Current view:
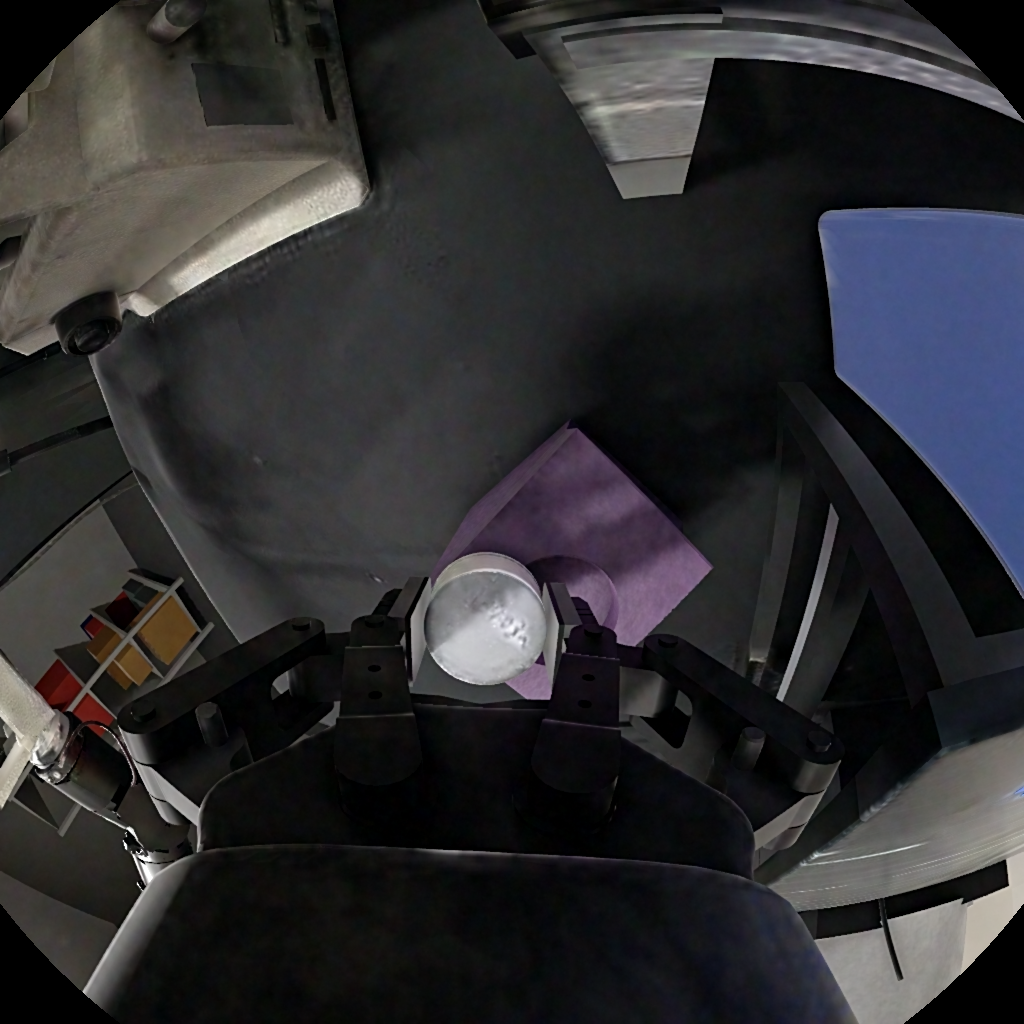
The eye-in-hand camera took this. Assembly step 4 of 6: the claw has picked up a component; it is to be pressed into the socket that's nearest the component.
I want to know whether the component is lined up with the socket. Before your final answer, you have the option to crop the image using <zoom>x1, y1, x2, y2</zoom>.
<zoom>350, 320, 810, 780</zoom>
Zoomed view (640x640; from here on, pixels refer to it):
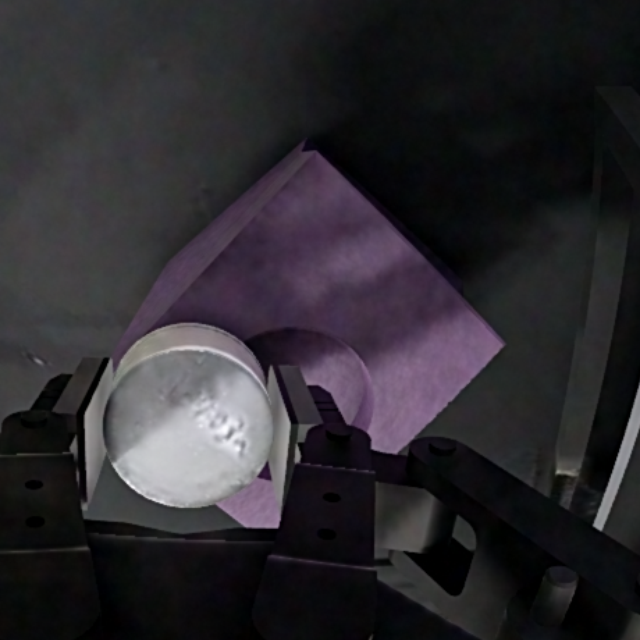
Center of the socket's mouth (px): [290, 408]
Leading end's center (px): [189, 399]
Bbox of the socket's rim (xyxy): [205, 326, 373, 482]
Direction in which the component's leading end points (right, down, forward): [-0.05, -0.11, 0.99]
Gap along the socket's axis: 3.6 mm
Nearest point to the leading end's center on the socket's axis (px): [291, 413]
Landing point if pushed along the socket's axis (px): [190, 394]
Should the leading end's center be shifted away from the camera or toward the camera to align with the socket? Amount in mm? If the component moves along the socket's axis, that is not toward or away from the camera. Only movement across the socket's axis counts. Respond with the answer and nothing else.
4.9 mm away
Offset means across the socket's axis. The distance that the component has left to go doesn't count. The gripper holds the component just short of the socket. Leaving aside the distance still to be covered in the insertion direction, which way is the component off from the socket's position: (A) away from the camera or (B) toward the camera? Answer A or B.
B
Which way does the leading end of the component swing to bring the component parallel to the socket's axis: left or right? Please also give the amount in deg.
4° right
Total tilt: 5°
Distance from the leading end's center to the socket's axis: 26.9 mm
